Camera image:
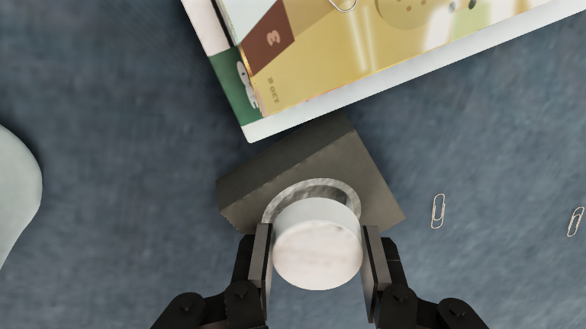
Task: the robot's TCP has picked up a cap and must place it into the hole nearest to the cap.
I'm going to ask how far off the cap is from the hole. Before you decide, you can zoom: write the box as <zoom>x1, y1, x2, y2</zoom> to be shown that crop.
<zoom>230, 130, 380, 280</zoom>
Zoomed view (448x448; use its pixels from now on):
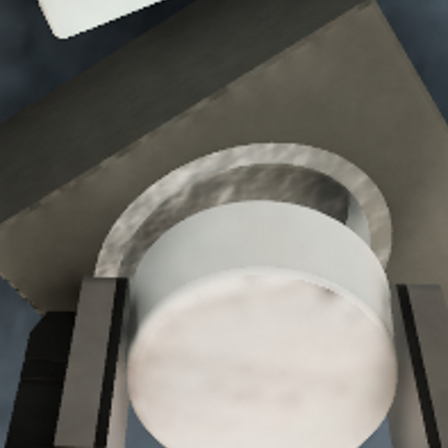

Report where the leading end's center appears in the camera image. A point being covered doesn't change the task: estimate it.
[259, 307]

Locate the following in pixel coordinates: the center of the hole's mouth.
[245, 267]

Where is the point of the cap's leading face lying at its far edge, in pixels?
[290, 401]

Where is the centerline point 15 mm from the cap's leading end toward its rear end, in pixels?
[260, 373]

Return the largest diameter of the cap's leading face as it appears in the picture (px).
260 px

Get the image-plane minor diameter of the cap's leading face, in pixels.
204 px

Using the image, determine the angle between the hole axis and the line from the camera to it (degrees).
45°

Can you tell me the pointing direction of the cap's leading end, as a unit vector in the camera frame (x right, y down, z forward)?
[0.03, -0.50, 0.87]

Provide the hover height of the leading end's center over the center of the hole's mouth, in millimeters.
7.3 mm

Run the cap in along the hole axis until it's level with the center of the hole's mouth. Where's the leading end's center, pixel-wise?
[247, 275]

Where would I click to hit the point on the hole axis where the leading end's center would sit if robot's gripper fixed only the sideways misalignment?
[258, 299]

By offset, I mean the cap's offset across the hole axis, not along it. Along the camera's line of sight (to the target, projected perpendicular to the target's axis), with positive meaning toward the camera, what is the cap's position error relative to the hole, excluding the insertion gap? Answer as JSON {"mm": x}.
{"mm": -1.8}

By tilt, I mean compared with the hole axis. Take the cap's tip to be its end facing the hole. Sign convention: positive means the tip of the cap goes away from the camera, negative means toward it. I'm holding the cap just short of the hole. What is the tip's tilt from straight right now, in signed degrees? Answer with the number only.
9

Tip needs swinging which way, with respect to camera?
Toward the camera.

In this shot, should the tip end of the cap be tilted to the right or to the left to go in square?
It should be tilted to the left.

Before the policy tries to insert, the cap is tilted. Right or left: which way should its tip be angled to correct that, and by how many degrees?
Left, 12 degrees

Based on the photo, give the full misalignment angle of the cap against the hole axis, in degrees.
15°
